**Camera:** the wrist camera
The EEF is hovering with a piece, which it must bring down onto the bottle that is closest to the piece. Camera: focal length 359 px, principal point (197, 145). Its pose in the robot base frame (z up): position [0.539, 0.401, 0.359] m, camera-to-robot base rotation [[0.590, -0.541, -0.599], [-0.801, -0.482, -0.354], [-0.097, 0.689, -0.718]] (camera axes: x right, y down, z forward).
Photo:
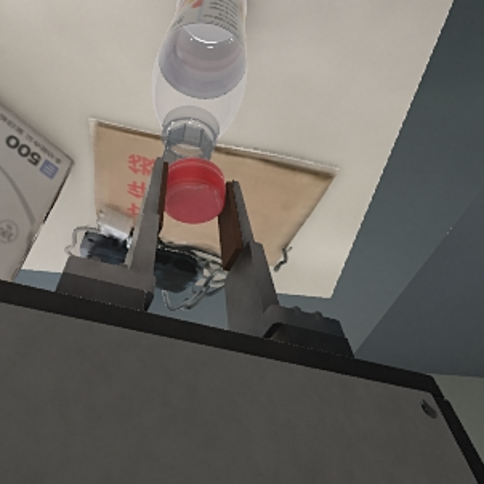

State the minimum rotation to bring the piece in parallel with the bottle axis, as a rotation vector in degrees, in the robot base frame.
[0, -5, 0]
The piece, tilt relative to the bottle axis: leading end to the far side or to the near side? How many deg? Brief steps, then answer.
If it were straight, the piece would be seen about 49° from end-on
It's seen about 45° from end-on
Its rear end leans 49 - 45 = 4° to the near side, so its leading end points to the far side
=> far side, 4 degrees
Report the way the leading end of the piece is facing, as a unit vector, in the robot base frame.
[-0.09, -0.01, -1.00]
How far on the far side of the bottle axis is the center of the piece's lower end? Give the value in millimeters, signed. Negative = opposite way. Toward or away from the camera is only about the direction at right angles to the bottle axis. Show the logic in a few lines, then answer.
Leading end at (194, 179), bottle at (185, 159)
Gap along the axis ≈ 11.2 mm
Pushed straight on, it lands at (196, 164)
Its miss has a component of 2.8 px to the far side
Scale that way ≈ 1.27 px/mm
Offset = 2.8 / 1.27 = 2.2 mm
=> 2.2
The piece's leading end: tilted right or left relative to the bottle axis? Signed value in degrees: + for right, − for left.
-2
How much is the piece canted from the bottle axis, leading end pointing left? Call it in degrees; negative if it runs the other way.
2
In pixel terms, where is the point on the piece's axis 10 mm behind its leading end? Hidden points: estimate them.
(193, 193)
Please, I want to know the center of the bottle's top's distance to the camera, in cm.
19.4 cm
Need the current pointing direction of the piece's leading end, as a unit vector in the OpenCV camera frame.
[0.05, -0.63, 0.77]
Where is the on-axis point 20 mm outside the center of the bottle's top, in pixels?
(180, 188)
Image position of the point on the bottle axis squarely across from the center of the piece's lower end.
(183, 175)
